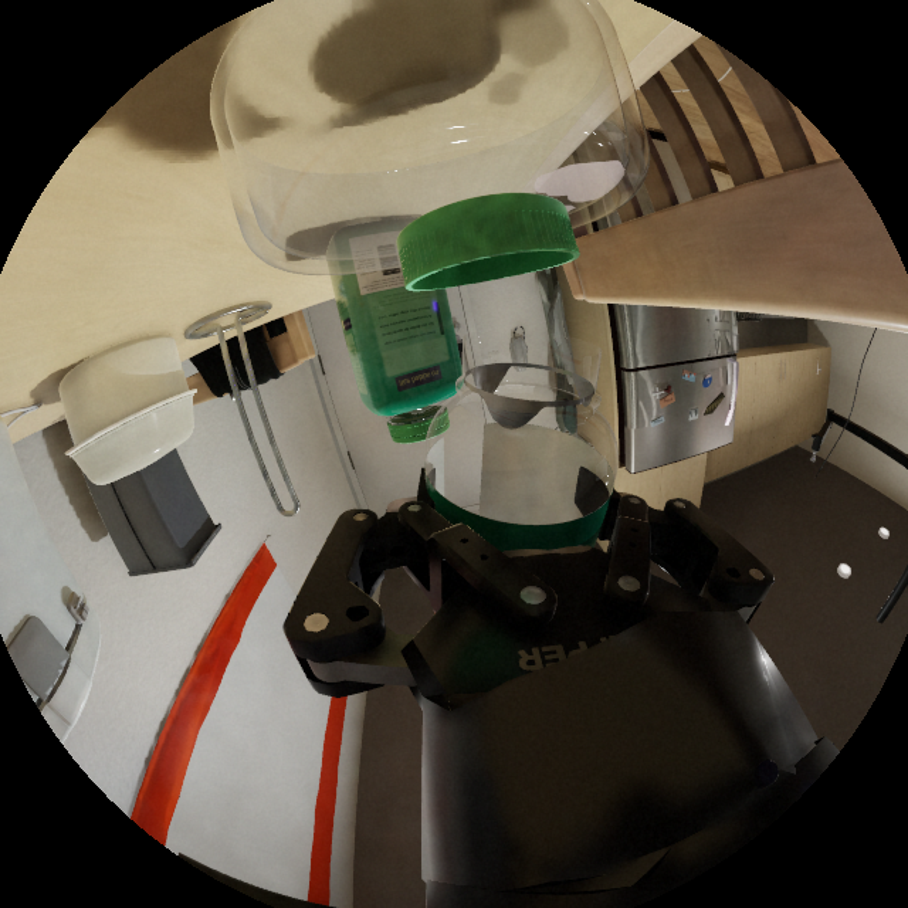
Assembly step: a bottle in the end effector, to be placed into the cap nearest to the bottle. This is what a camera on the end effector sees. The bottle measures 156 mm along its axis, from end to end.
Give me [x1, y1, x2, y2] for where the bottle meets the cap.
[220, 70, 750, 600]
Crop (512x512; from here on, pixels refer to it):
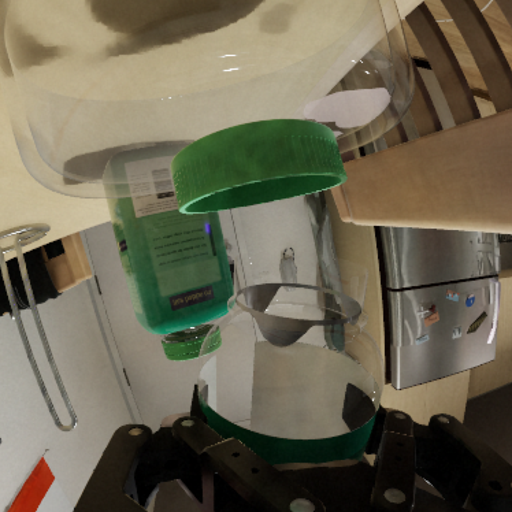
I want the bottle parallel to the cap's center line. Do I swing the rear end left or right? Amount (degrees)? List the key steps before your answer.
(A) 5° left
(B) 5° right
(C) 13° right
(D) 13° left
Leading end at (301, 261)
50 mm back along its center line: (290, 377)
If it were straight, that would be at (317, 381)
The difference has a component of 26.3 px left
At about 2.33 px/mm, that's 26.3 / 2.33 = 11.3 mm
Its rear end leans asin(11.3 / 50) = 13° that way, so its leading end points right
Answer: C
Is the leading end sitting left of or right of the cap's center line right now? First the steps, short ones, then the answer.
Leading end at (301, 261), cap at (262, 193)
Gap along the axis ≈ 27.1 mm
Pushed straight in, it lands at (288, 190)
Its miss has a component of 25.6 px right
Scale that way ≈ 2.79 px/mm
Offset = 25.6 / 2.79 = 9.2 mm
Answer: Right
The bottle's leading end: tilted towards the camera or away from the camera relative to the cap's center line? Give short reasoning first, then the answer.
If it were straight, the bottle would be seen about 95° from end-on
It's seen about 99° from end-on
Its rear end leans 99 - 95 = 4° away from the camera, so its leading end points towards the camera
Answer: Towards
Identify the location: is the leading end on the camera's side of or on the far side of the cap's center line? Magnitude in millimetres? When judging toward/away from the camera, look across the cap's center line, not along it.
Hard to tell from this view: probably between 0.0 mm and 15.0 mm to the far side. A closer look or another angle would help.
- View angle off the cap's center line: 82°
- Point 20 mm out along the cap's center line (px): (273, 247)
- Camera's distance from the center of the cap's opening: 11.9 cm
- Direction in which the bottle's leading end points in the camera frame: [0.00, -0.87, -0.49]
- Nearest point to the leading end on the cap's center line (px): (277, 266)
